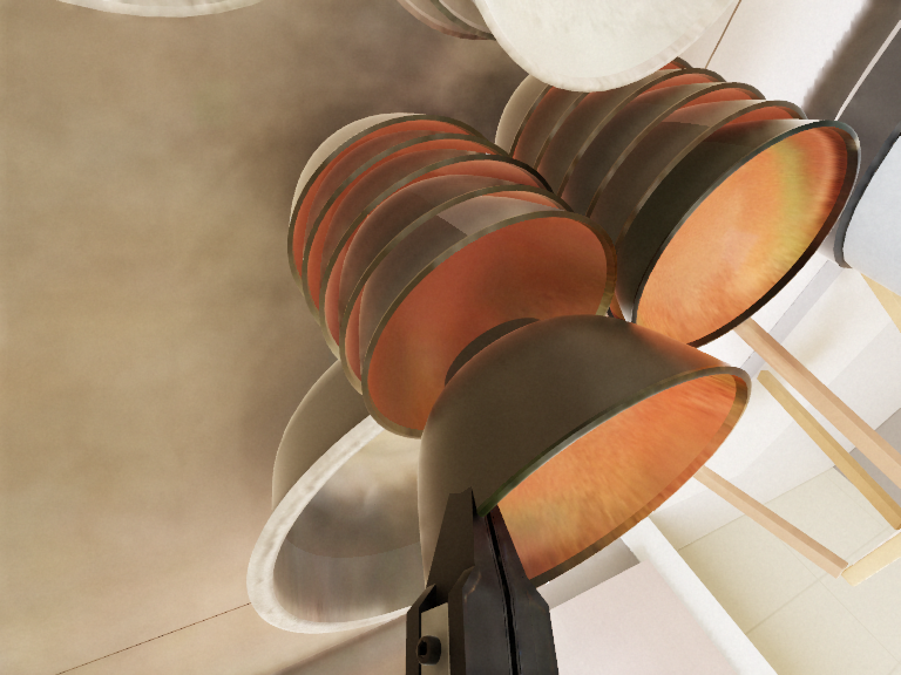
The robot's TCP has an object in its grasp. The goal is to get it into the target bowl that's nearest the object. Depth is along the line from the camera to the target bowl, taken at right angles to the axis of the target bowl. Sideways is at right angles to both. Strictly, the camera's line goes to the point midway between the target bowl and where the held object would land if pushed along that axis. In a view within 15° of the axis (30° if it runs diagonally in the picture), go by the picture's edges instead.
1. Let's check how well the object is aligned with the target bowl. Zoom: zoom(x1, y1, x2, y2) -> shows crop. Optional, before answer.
zoom(240, 60, 750, 570)
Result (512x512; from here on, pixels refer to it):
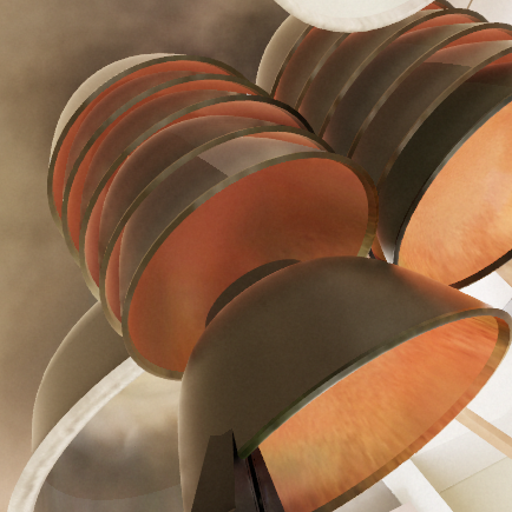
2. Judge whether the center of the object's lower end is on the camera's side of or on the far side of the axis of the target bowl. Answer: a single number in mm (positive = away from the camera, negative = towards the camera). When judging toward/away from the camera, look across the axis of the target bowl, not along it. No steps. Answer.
-5.6
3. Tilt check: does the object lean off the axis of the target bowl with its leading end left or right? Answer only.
right
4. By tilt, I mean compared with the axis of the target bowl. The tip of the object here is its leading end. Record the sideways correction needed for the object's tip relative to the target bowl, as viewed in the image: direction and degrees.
Left, 2°
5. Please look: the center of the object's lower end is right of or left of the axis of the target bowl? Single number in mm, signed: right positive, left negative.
-5.5
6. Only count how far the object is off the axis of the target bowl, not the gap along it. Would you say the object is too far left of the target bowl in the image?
Yes
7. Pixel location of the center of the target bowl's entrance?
(260, 283)
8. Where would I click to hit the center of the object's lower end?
(261, 306)
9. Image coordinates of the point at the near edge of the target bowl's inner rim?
(199, 204)
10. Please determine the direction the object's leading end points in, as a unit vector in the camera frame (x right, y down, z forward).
[-0.44, -0.66, 0.61]
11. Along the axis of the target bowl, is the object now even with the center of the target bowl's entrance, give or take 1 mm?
no
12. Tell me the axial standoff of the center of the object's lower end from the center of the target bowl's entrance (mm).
12.8 mm
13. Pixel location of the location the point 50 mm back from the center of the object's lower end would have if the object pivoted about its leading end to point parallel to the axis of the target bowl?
(338, 404)
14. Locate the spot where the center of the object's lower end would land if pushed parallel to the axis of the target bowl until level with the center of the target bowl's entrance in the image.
(245, 285)
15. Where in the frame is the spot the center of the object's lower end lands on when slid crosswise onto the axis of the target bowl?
(276, 303)
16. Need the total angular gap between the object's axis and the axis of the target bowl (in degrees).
2 degrees
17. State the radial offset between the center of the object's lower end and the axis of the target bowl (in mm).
7.9 mm
